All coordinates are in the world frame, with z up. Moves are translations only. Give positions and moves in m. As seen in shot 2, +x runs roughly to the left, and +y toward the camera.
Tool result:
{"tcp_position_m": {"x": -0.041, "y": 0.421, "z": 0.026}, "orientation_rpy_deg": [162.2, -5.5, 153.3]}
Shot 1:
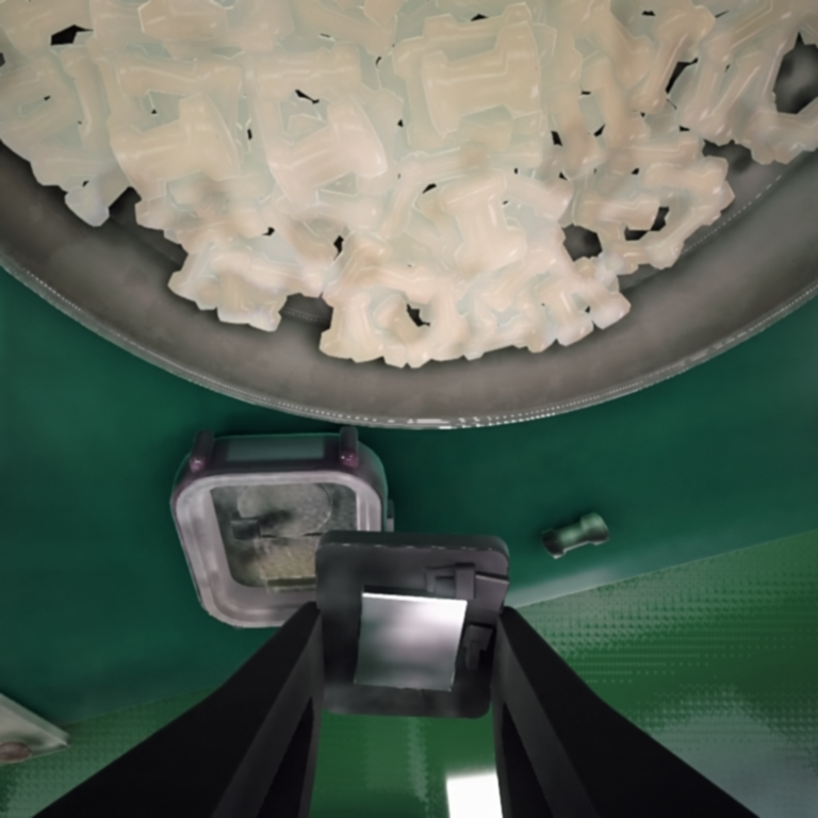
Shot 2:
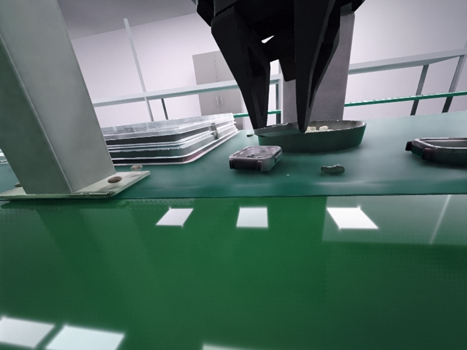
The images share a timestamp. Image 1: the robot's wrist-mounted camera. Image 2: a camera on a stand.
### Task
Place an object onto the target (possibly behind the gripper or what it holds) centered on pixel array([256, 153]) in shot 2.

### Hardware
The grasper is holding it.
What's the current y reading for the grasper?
0.421 m

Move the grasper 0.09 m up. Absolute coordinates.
{"x": -0.041, "y": 0.421, "z": 0.116}
